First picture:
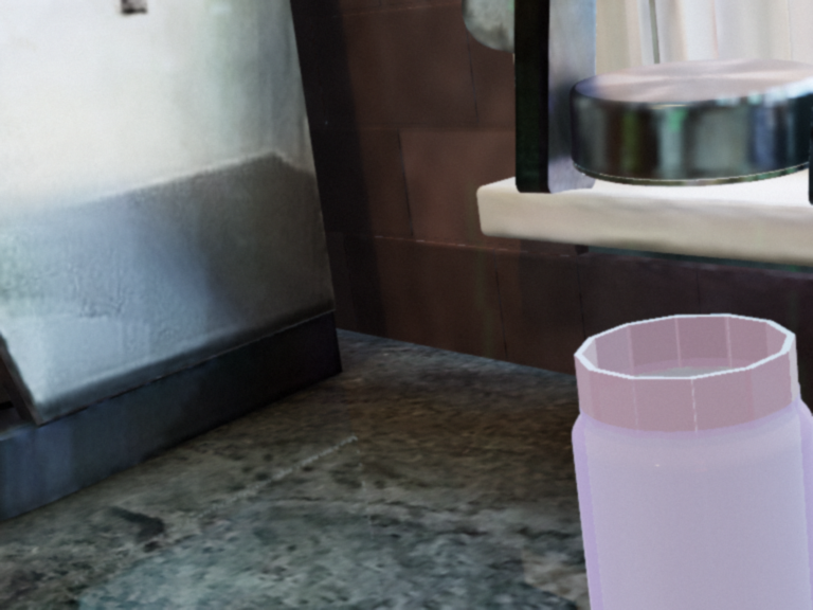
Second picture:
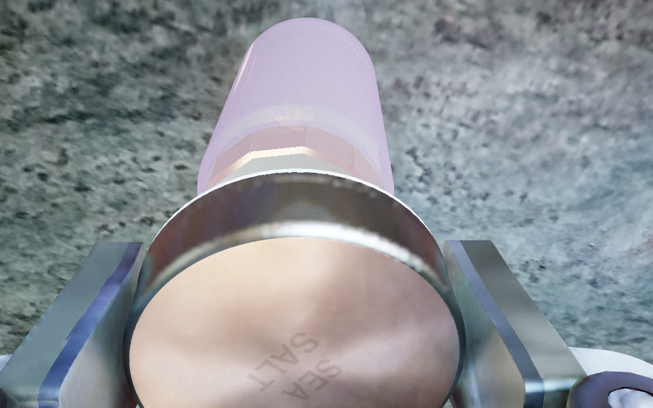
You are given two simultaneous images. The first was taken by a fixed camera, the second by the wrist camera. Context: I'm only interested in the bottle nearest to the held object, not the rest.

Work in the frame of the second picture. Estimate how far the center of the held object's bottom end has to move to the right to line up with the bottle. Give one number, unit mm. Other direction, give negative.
-1.7
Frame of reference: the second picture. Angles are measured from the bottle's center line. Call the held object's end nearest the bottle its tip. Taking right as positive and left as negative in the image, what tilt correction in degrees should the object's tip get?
4.3°
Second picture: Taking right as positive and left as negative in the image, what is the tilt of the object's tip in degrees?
-4.3°
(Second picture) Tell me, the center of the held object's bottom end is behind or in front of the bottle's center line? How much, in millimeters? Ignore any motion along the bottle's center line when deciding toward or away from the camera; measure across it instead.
in front, 9.4 mm
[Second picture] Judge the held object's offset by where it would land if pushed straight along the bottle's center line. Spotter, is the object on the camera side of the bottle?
Yes
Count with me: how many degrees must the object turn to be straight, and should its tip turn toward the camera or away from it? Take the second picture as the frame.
2.0 degrees, away from the camera.
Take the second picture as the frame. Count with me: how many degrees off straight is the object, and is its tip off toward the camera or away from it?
2.0 degrees, toward the camera.
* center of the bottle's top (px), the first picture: [683, 344]
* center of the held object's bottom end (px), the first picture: [698, 156]
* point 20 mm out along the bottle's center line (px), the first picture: [673, 235]
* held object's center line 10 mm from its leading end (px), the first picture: [697, 100]
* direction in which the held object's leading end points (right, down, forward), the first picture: [0.10, 0.94, 0.32]
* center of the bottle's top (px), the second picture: [291, 234]
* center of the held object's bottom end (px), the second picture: [295, 299]
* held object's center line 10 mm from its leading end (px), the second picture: [296, 348]
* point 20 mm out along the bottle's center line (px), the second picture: [284, 297]
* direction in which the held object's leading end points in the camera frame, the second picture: [-0.06, -0.53, 0.84]
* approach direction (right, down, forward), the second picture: [0.01, -0.50, 0.87]
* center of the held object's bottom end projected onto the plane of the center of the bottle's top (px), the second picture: [304, 193]
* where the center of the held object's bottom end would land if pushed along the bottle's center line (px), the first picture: [712, 329]
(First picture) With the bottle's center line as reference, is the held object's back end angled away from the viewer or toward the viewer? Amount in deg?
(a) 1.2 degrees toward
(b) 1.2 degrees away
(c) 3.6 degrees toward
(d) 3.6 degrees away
c
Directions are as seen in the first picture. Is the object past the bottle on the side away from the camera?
Yes
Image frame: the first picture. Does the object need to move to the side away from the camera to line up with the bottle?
No
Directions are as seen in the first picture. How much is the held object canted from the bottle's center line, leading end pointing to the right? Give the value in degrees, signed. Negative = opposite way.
-3.1
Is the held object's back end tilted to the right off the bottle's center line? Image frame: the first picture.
yes
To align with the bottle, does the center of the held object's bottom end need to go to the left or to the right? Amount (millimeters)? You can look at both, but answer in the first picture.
left, 5.4 mm
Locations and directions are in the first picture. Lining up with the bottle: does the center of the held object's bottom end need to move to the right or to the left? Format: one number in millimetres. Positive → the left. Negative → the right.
5.4
